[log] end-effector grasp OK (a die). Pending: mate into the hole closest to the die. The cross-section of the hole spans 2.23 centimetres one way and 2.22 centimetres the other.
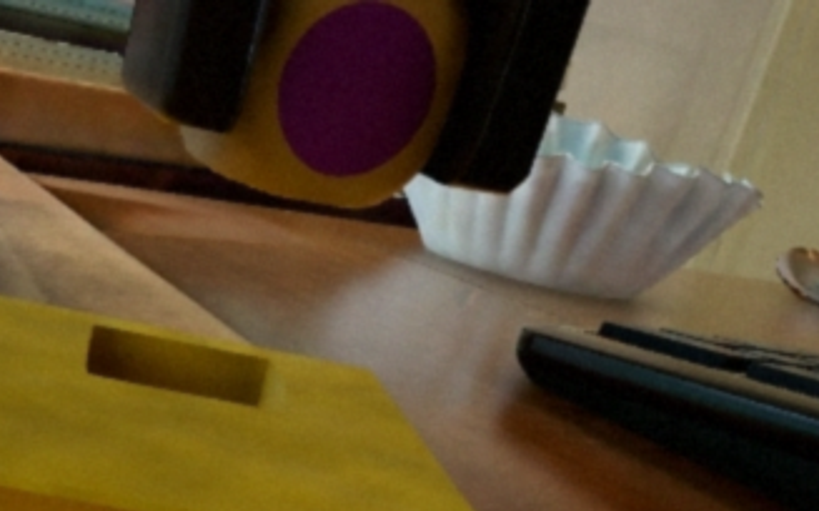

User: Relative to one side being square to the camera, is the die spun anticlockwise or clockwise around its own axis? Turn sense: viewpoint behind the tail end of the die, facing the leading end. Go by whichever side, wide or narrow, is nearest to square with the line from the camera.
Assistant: Anticlockwise

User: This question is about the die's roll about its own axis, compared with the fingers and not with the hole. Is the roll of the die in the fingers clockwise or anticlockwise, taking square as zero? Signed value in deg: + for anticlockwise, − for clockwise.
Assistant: 6

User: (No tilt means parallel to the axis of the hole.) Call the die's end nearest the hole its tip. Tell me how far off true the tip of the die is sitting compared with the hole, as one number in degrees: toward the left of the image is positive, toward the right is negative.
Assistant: 3°

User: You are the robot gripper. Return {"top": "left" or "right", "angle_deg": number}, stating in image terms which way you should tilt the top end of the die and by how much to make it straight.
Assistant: {"top": "left", "angle_deg": 3}

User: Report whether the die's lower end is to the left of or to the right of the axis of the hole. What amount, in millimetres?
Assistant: 5.3 mm right

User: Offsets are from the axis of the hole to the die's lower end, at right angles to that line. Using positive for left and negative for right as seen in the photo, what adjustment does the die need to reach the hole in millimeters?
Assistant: +5.3 mm

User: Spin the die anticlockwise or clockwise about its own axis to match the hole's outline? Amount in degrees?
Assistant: 15 degrees clockwise

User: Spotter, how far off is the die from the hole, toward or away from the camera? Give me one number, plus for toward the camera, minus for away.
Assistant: +5.3 mm

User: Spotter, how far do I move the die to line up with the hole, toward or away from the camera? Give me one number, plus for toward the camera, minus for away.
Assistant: -5.3 mm

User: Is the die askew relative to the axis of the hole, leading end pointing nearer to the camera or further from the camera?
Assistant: Further

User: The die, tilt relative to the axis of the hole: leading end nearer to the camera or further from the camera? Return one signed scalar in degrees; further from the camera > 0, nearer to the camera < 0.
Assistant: 7

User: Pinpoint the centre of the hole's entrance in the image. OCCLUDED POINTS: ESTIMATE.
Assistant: [186, 366]

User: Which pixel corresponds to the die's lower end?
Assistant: [283, 174]

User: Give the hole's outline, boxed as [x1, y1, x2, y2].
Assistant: [85, 323, 296, 415]

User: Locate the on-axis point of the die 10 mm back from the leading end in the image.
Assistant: [313, 72]

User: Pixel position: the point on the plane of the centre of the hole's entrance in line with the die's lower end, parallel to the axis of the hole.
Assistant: [231, 388]

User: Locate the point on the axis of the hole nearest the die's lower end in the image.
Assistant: [233, 158]
